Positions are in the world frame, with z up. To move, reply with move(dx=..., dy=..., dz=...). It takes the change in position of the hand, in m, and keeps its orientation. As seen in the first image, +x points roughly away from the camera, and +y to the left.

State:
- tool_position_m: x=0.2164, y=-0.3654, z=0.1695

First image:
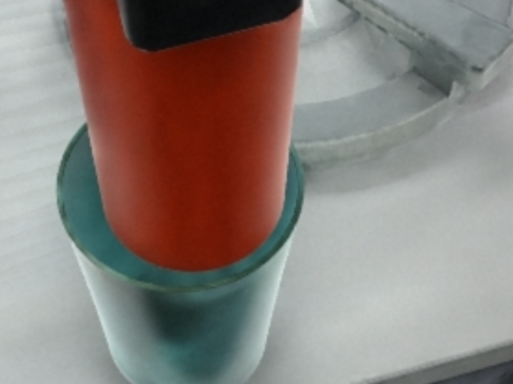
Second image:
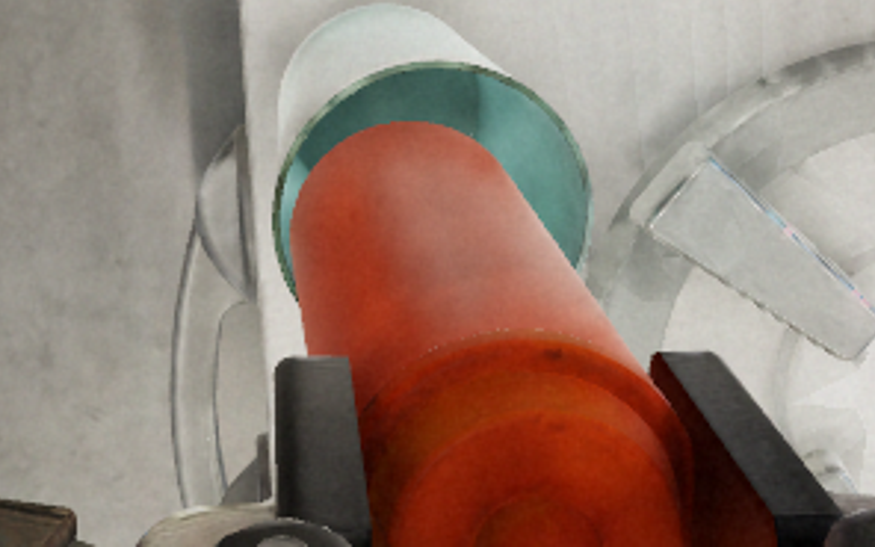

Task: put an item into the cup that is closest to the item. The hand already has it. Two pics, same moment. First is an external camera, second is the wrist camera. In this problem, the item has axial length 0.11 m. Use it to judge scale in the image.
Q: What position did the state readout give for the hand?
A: x=0.2164, y=-0.3654, z=0.1695
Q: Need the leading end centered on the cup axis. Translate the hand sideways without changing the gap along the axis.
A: move(dx=0.0039, dy=0.0022, dz=0.0000)
